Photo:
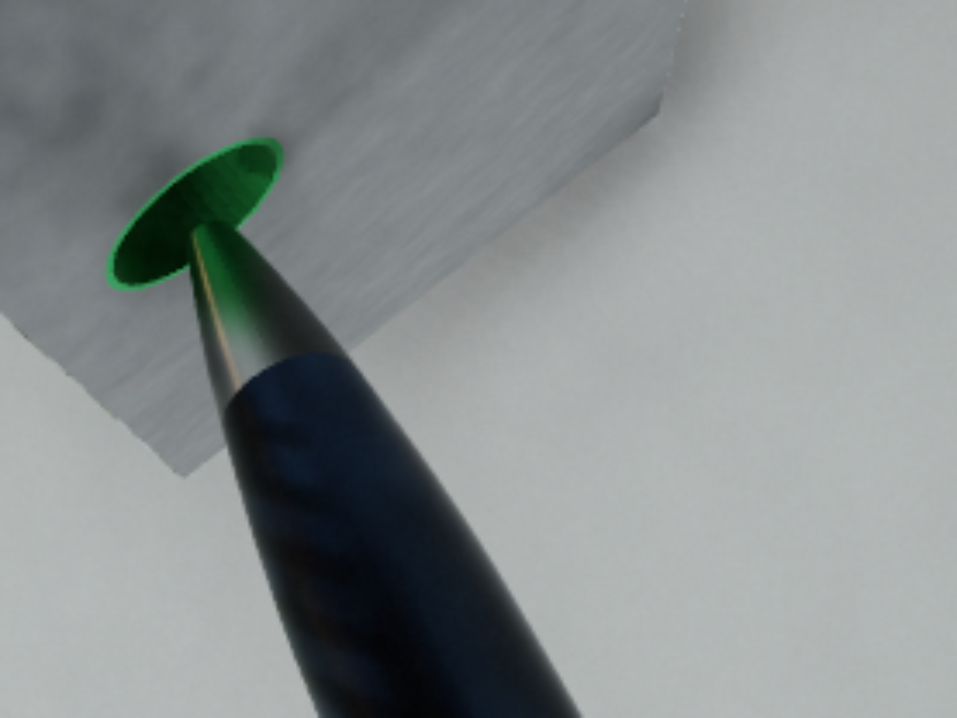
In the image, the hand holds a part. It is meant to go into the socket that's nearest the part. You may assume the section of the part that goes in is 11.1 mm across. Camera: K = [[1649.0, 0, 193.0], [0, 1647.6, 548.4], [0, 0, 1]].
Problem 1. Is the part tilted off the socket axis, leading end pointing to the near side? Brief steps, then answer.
If it were straight, the part would be seen about 70° from end-on
It's seen about 45° from end-on
Its back end leans 70 - 45 = 25° to the near side, so its leading end points to the far side
=> No

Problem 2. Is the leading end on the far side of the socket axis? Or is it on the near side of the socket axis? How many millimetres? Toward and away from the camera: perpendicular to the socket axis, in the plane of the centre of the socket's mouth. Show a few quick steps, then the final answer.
Leading end at [211, 240], socket at [195, 216]
Gap along the axis ≈ 0.9 mm
Pushed straight in, it lands at [202, 229]
Its miss has a component of 14.2 px to the far side
Scale that way ≈ 6.06 px/mm
Offset = 14.2 / 6.06 = 2.3 mm
=> 2.3 mm to the far side

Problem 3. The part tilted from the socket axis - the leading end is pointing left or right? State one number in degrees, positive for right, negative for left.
+9
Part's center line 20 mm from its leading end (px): [329, 481]
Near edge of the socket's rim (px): [171, 185]
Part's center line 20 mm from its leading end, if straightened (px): [412, 496]
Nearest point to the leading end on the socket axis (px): [204, 228]
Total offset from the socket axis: 2.3 mm
